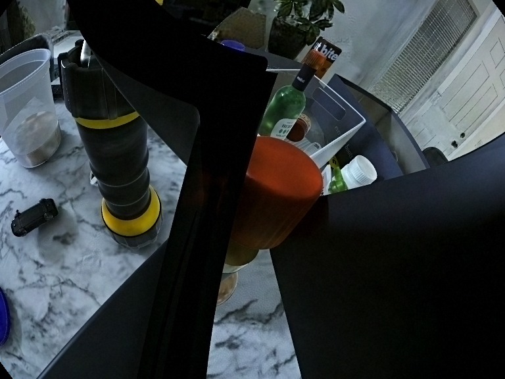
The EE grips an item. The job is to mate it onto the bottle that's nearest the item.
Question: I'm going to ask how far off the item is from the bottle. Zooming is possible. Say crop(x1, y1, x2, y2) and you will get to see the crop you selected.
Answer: crop(160, 130, 330, 300)
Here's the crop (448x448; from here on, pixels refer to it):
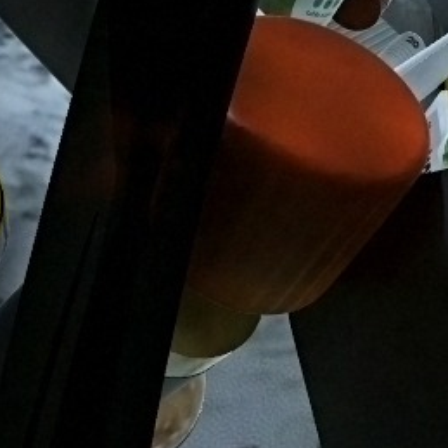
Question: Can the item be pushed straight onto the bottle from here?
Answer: No. Swing the item's back end 10° toward the bottom of the picture, pivoting on its bottom. Move the item 0.5 mm left and 1.5 mm toward the bottom of the picture. Then push it straight on.
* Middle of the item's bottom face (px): (248,225)
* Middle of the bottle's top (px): (198,289)
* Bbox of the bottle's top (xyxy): [127, 225, 263, 358]
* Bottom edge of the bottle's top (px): (195,358)
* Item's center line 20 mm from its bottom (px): (319,99)
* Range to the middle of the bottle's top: 8.1 cm
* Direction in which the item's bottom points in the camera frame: [-0.33, 0.67, 0.67]
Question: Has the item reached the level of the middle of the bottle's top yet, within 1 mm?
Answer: No
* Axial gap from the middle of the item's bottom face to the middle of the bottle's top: 18.7 mm
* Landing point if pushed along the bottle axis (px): (202,280)
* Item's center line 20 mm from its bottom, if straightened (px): (327,128)
